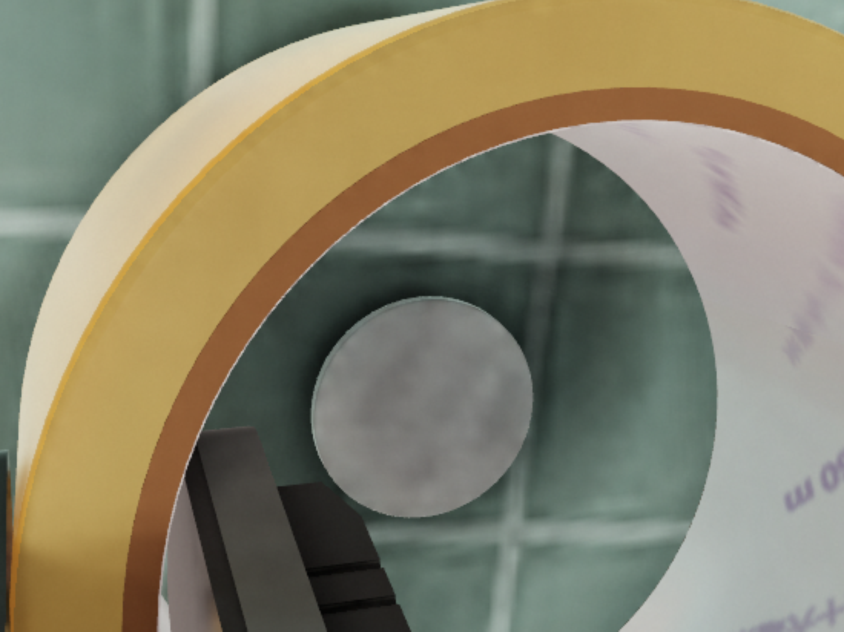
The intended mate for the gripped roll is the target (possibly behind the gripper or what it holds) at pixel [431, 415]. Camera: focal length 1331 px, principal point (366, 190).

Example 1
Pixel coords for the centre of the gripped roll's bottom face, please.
(433, 420)

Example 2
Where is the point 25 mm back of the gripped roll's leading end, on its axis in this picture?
(505, 482)

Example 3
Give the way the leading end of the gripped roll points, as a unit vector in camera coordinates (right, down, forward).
[-0.24, -0.08, 0.97]

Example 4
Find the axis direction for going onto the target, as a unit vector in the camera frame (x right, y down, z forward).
[-0.25, -0.19, 0.95]

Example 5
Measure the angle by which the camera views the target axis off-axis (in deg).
27

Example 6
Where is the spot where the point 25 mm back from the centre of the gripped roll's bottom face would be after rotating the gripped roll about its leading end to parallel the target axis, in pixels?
(508, 509)

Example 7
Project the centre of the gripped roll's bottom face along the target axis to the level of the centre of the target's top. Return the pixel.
(415, 400)

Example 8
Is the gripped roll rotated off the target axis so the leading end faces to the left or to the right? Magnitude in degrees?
1 degree right

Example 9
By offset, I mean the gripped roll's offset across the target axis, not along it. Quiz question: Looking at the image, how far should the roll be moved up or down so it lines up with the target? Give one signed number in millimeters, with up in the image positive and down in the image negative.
-2.2 mm

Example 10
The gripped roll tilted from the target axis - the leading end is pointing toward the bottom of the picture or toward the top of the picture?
Down
